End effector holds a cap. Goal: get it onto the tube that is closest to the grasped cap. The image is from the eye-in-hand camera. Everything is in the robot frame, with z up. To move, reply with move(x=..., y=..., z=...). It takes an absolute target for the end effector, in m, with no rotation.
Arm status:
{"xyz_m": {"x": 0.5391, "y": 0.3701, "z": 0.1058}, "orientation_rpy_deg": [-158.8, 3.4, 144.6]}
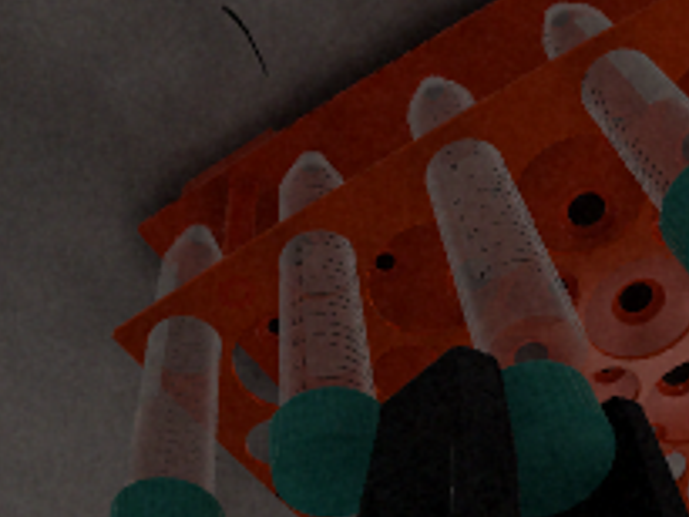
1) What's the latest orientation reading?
[-158.8, 3.4, 144.6]
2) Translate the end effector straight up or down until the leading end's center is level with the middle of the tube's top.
move(x=0.5391, y=0.3701, z=0.0942)
